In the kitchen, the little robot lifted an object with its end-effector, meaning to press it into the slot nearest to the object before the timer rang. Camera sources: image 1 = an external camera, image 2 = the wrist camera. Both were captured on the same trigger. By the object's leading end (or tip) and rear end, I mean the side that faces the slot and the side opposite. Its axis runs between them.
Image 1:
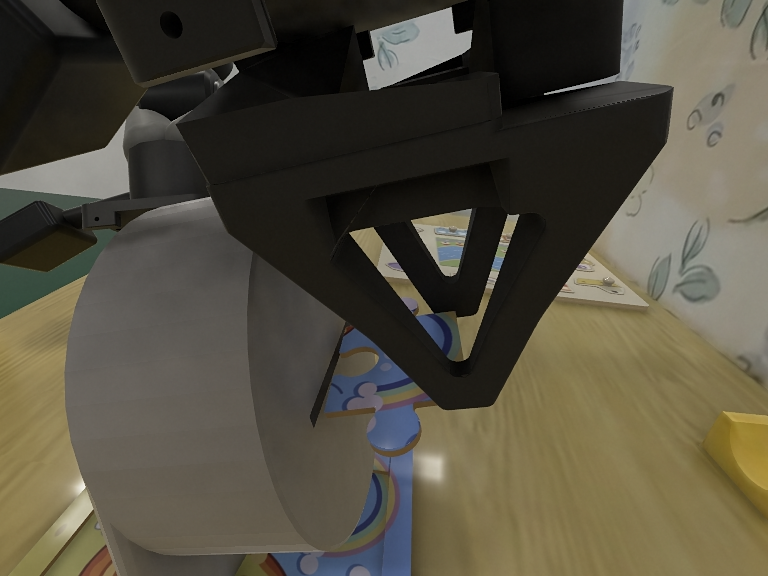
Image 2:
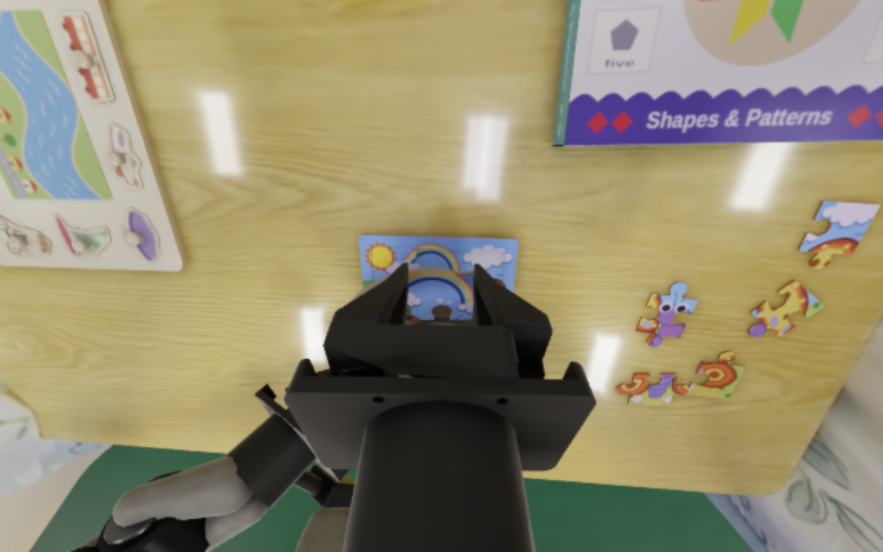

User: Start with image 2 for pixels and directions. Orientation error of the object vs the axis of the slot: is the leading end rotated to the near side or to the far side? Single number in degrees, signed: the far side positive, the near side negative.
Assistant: +1
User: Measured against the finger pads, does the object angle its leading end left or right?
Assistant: Right
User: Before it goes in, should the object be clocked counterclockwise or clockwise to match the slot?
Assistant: clockwise
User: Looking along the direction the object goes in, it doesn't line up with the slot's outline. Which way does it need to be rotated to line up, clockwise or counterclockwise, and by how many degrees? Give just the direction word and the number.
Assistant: clockwise 6
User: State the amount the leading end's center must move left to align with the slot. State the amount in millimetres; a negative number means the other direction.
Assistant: +12
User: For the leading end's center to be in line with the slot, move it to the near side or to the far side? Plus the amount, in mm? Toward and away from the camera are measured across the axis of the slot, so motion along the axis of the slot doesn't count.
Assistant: 3 mm to the far side
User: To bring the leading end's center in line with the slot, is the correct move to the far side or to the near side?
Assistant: Far side
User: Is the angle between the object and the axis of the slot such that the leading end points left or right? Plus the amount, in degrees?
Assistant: 1 degree right
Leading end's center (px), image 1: (337, 366)
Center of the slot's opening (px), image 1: (338, 349)
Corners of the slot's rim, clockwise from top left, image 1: (354, 299), (356, 308), (313, 428), (309, 416)
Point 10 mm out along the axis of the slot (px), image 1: (364, 346)
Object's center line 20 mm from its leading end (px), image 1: (394, 358)
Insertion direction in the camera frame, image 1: [-0.97, 0.14, 0.17]
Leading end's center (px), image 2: (442, 318)
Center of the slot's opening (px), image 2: (425, 318)
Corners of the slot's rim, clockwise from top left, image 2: (375, 313), (477, 320), (477, 324), (373, 317)
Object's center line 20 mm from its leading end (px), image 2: (441, 298)
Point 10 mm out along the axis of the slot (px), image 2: (424, 308)
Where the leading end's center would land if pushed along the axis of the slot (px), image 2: (442, 320)
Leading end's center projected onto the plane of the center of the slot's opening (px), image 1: (330, 367)
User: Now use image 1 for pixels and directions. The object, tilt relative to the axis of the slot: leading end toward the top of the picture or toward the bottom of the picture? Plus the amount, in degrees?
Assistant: 1 degree down
